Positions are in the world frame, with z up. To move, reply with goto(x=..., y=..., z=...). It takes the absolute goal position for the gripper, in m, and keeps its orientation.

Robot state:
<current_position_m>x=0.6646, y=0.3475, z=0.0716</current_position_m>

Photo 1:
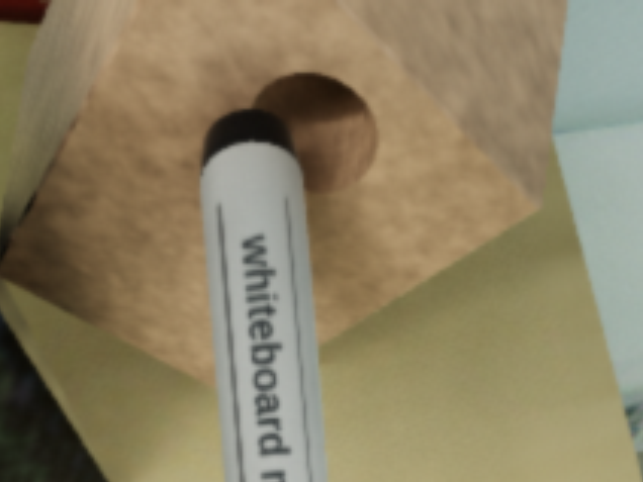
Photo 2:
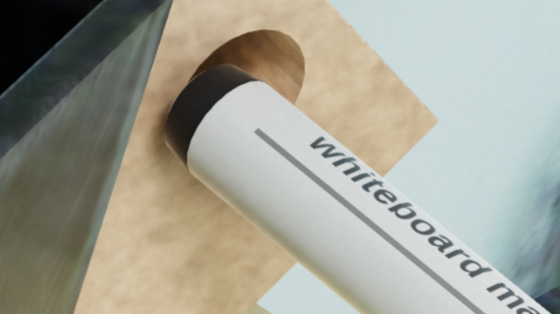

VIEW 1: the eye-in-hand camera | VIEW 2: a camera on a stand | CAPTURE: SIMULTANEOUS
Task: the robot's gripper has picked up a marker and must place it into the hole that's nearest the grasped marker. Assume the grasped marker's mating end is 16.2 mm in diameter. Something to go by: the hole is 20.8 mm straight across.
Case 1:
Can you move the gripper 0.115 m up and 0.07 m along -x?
goto(x=0.5946, y=0.3475, z=0.1866)
